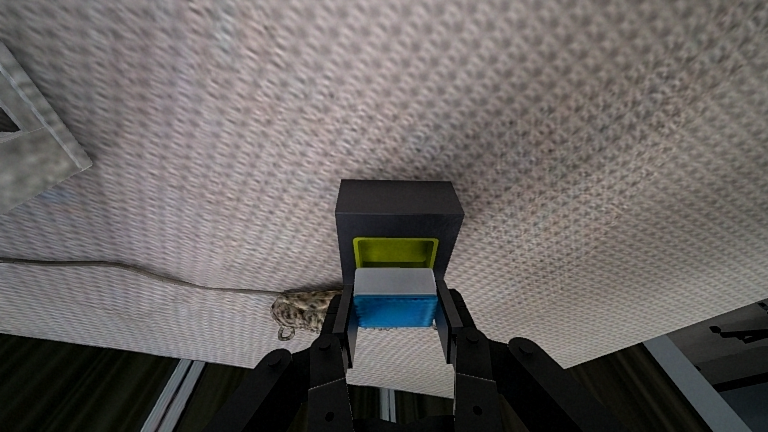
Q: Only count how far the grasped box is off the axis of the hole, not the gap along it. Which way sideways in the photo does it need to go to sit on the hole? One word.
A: right
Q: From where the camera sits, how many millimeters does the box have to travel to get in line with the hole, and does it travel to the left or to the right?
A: 2.0 mm, to the right
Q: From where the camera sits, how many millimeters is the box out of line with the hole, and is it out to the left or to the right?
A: 2.0 mm, to the left
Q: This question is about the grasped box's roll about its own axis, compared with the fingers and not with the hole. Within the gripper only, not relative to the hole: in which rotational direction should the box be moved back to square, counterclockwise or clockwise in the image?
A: Counterclockwise
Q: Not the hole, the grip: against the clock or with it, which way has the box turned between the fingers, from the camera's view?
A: with
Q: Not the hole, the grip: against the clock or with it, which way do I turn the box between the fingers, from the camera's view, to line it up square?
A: against
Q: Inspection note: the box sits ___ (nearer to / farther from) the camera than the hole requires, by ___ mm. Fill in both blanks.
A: Farther from, 2.9 mm
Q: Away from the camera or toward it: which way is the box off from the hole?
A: away
